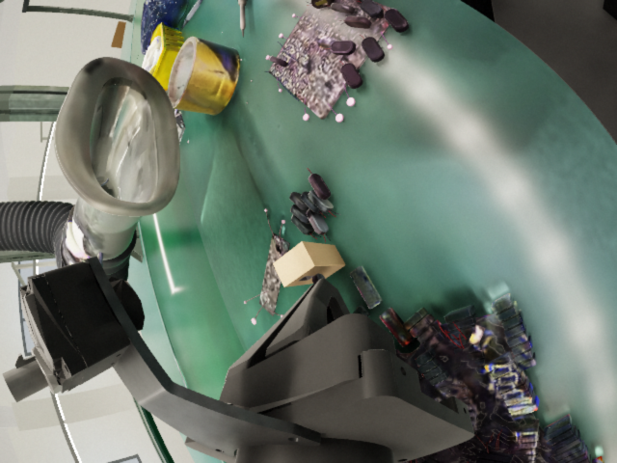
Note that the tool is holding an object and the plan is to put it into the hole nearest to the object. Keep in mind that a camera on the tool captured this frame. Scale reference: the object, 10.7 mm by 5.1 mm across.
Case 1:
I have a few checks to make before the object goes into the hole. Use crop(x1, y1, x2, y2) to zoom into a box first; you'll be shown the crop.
crop(280, 210, 380, 310)
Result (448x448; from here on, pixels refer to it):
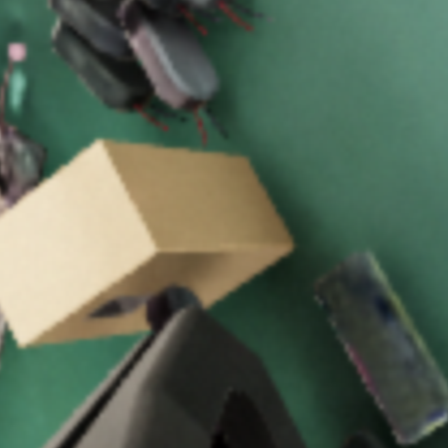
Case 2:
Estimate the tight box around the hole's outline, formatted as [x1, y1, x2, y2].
[83, 294, 156, 319]
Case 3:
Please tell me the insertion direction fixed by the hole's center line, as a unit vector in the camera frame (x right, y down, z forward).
[-0.45, -0.82, 0.36]
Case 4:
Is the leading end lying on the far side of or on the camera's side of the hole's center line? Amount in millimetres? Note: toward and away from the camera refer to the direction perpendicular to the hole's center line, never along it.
Can't tell exactly from this view: somewhere between 9 mm to the camera's side and 3 mm to the far side. A closer look or another angle would help.
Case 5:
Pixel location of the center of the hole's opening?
(120, 306)
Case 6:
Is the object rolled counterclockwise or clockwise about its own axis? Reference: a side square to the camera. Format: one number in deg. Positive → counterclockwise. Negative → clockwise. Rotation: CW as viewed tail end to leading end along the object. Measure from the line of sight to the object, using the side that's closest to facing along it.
21
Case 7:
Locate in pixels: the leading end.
(164, 291)
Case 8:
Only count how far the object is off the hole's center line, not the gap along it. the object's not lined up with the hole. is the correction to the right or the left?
to the left
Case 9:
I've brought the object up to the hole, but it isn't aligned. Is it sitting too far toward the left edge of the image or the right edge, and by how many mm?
The right edge, 6 mm
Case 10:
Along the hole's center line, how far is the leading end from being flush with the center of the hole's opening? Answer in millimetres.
1 mm
